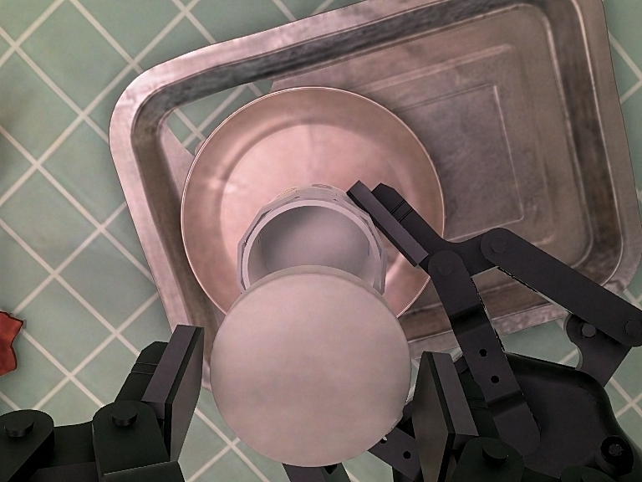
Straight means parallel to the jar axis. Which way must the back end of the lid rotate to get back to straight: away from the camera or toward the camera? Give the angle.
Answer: Away from the camera, 3°
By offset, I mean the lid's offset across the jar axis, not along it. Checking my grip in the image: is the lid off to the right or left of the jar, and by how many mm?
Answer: Right, 2 mm
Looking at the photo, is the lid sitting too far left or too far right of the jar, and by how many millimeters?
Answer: Too far right, 2 mm
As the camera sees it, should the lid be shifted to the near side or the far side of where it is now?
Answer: the near side
